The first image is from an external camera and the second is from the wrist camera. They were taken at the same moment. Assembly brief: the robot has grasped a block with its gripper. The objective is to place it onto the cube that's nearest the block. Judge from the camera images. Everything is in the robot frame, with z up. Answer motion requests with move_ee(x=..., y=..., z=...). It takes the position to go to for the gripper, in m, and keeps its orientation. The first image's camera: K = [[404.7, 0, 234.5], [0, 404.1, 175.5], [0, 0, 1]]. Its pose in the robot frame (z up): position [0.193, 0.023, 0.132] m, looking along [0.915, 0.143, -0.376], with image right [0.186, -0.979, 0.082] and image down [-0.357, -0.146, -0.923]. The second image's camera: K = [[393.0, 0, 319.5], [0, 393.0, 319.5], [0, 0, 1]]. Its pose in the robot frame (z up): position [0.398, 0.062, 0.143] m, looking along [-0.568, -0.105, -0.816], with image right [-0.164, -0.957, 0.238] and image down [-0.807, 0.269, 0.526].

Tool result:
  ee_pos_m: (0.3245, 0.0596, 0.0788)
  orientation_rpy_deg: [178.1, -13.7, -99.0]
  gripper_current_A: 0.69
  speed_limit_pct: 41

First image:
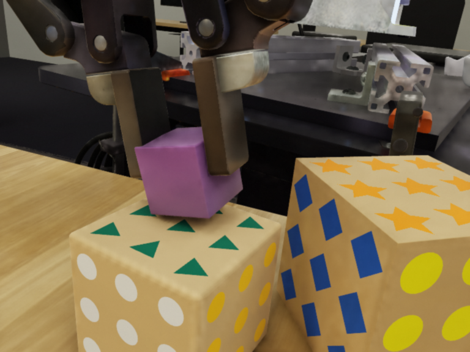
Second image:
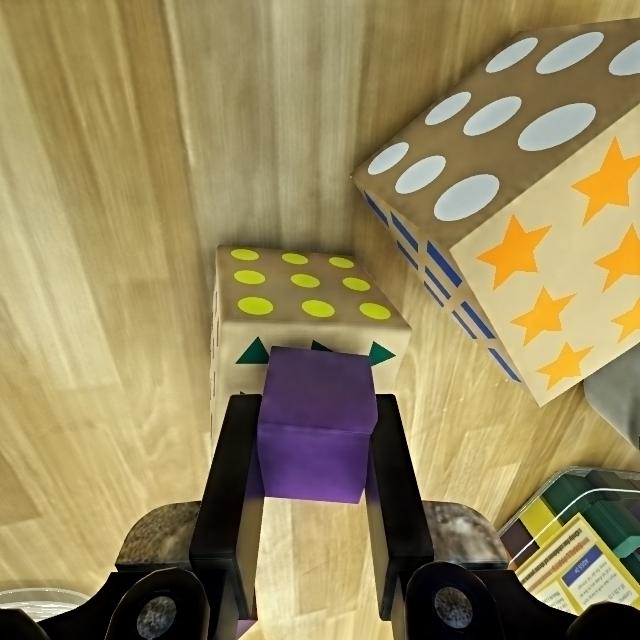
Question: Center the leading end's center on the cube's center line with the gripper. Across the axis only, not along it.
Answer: move_ee(x=0.3136, y=0.0622, z=0.0788)
